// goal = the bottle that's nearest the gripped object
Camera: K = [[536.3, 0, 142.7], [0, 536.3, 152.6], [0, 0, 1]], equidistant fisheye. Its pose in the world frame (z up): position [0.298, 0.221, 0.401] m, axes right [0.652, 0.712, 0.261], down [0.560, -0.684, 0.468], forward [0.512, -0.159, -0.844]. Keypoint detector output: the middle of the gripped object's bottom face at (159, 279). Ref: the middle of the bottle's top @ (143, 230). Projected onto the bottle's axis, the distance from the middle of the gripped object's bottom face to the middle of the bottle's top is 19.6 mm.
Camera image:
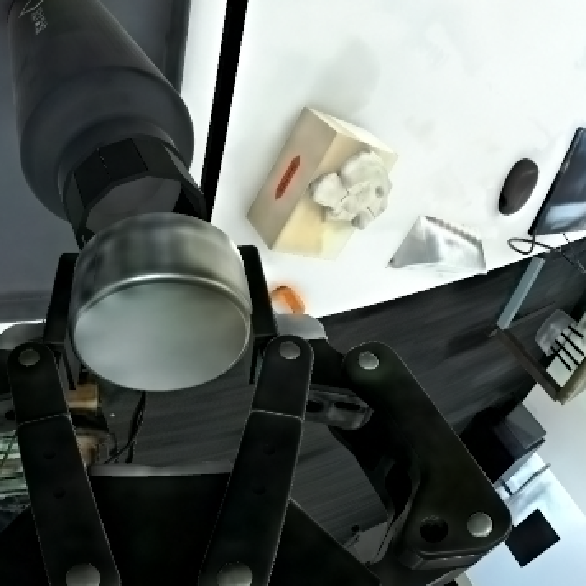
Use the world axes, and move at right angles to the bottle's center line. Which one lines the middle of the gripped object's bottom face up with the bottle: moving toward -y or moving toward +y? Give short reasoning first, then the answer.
Move to the right ≈ 1.8 mm, along [0.41, 0.91, 0.00]
Move further from the camera ≈ -3.2 mm, along [0.91, -0.41, 0.00]
y: 1.8 × 0.91 + -3.2 × -0.41 = 3.0 mm
Final answer: +y
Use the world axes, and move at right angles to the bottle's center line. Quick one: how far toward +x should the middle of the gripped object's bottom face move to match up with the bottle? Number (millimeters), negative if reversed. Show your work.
Move to the right ≈ 1.8 mm, along [0.41, 0.91, 0.00]
Move further from the camera ≈ -3.2 mm, along [0.91, -0.41, 0.00]
x: 1.8 × 0.41 + -3.2 × 0.91 = -2.2 mm
Final answer: -2.2
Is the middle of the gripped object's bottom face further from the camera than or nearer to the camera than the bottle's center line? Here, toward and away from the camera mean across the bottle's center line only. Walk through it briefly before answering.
Leading end at (159, 279), bottle at (143, 230)
Gap along the axis ≈ 19.6 mm
Pushed straight on, it lands at (141, 240)
Its miss has a component of 7.6 px further from the camera
Scale that way ≈ 2.38 px/mm
Offset = 7.6 / 2.38 = 3.2 mm
Final answer: Further
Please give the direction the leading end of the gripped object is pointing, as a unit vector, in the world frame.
[0.15, 0.20, -0.97]
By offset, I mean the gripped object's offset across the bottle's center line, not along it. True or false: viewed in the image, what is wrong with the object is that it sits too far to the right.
False
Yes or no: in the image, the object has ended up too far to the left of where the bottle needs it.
Yes
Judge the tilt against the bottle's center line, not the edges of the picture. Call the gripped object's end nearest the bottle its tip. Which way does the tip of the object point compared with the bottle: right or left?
Right
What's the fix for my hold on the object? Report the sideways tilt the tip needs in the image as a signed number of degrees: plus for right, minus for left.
-14°
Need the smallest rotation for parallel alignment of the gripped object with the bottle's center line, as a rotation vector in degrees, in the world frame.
[-12, 9, 0]
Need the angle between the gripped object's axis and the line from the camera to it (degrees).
44
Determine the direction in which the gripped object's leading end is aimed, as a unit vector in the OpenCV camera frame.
[-0.01, -0.51, 0.86]
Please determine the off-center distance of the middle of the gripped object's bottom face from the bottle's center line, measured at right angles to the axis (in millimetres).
3.7
